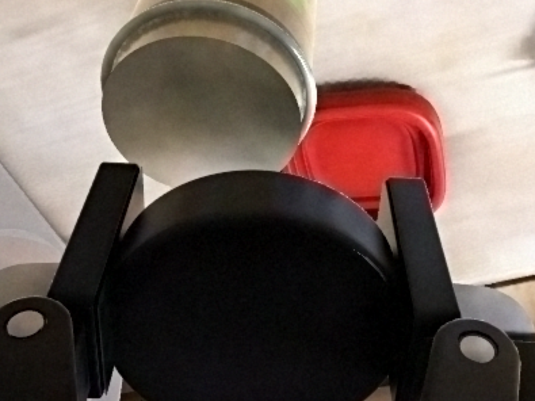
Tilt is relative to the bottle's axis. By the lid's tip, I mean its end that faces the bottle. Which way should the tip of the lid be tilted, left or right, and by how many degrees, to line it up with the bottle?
Right, 2 degrees

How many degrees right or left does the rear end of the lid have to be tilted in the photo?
2° left.

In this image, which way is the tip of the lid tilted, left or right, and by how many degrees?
Left, 2 degrees

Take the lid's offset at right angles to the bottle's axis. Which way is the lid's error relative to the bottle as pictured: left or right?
Right

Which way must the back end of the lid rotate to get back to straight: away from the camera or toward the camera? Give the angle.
Away from the camera, 9°

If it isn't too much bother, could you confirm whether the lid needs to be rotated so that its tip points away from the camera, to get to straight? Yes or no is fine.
No
